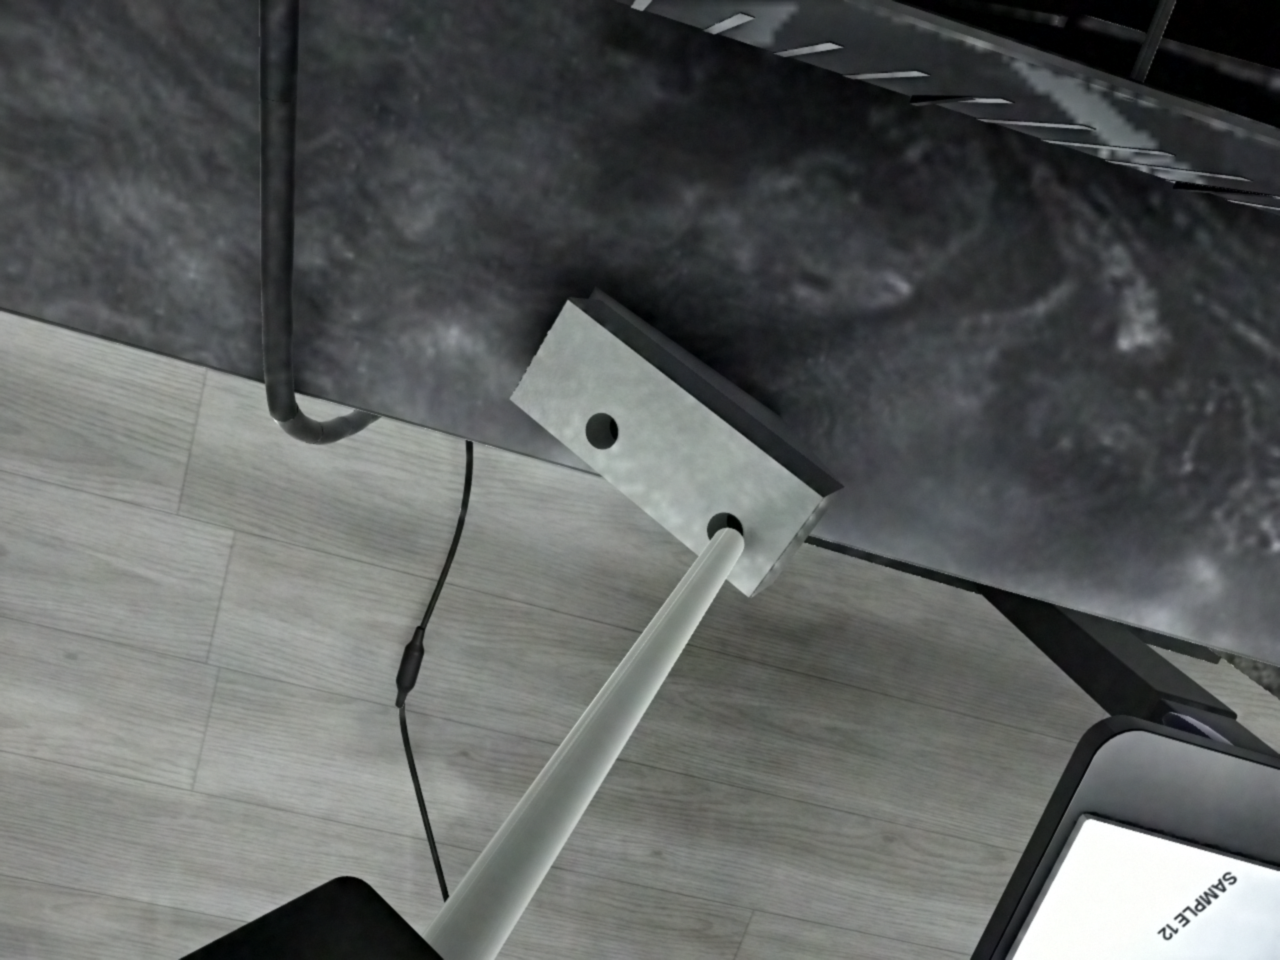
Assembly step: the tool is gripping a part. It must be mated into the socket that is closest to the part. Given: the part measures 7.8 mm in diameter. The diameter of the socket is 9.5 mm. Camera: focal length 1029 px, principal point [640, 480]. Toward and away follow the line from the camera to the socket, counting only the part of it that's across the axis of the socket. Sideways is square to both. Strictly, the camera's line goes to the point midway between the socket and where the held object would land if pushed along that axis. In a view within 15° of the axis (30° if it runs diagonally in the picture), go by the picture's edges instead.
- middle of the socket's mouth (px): [724, 531]
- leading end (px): [728, 543]
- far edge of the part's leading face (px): [714, 550]
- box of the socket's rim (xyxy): [707, 512, 743, 550]
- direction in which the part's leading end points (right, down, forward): [0.27, -0.23, 0.94]
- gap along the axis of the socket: 4.7 mm
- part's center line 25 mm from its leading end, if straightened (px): [688, 562]
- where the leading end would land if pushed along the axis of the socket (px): [735, 540]
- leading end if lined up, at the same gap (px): [718, 534]

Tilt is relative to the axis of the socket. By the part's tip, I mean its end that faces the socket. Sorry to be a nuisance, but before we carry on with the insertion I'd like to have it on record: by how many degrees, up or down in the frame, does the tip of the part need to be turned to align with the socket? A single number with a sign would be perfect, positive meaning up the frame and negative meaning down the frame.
-10°

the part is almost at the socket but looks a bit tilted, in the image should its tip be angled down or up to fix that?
its tip should be angled down.

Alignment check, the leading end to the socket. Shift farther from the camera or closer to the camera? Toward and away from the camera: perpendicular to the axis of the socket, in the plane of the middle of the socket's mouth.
farther

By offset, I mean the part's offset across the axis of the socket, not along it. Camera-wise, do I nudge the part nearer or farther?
farther

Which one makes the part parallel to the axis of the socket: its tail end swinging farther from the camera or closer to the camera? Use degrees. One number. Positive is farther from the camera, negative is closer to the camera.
6
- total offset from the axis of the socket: 3.3 mm
